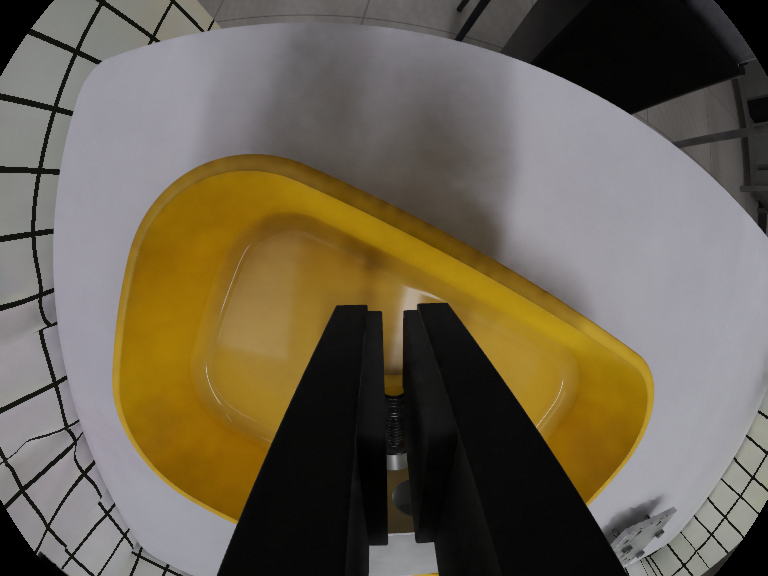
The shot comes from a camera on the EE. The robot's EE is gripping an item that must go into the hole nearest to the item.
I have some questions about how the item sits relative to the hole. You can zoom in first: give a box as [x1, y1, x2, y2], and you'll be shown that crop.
[290, 350, 510, 570]
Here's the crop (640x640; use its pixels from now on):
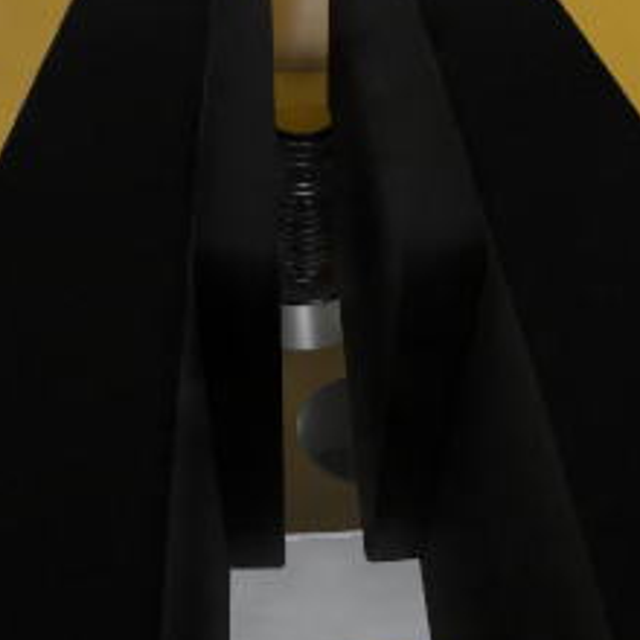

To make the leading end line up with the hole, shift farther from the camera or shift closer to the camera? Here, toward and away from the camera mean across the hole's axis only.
Farther

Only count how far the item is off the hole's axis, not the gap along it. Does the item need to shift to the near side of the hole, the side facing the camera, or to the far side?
far
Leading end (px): (302, 317)
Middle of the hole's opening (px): (374, 426)
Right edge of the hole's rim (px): (452, 427)
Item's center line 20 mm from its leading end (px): (301, 126)
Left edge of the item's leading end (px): (247, 313)
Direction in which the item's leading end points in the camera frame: [0.02, 0.98, 0.18]
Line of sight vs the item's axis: 47°
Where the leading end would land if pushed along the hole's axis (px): (297, 444)
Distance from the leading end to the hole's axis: 8.1 mm
